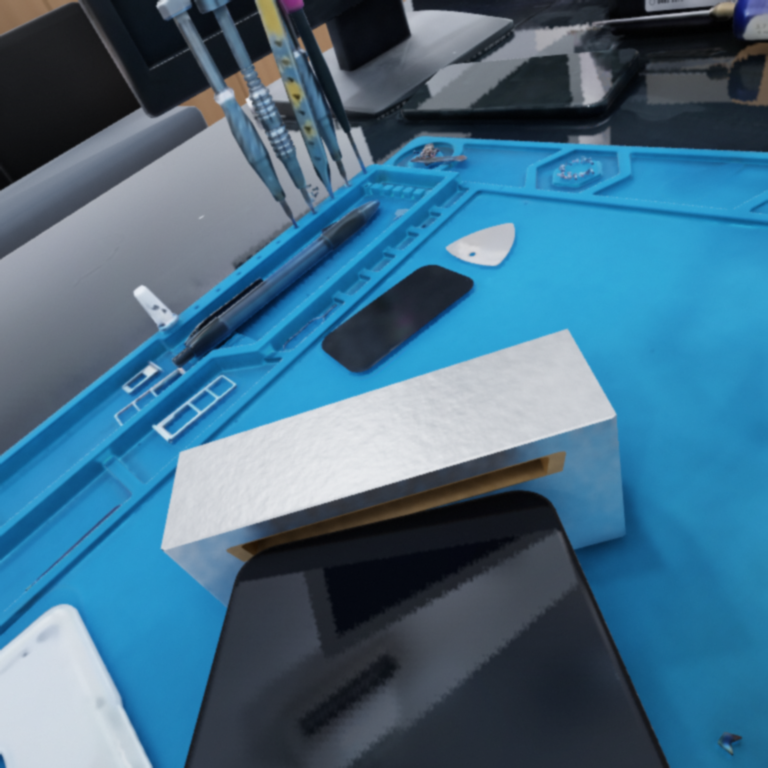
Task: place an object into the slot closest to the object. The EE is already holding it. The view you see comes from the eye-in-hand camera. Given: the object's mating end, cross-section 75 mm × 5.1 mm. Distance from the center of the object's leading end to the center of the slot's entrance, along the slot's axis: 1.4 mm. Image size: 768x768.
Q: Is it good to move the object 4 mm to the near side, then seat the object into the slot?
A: No. Tilt the object's tail end 4° right and 15° to the far side, pivoting on its leading end. Twist it 4° counterclockwise, as seen from its tail end. Then make that move, and push it straight in.
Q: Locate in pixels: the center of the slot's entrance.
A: (392, 510)
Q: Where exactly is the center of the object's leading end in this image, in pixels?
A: (393, 524)
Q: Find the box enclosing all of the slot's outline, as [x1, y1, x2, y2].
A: [243, 455, 552, 558]
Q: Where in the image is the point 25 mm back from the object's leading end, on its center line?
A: (397, 606)
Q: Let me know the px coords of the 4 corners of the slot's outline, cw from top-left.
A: (243, 544), (548, 455), (552, 473), (255, 558)
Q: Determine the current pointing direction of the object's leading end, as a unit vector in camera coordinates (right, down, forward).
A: [-0.02, -0.46, 0.89]
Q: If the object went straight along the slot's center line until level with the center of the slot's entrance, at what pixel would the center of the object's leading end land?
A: (392, 519)
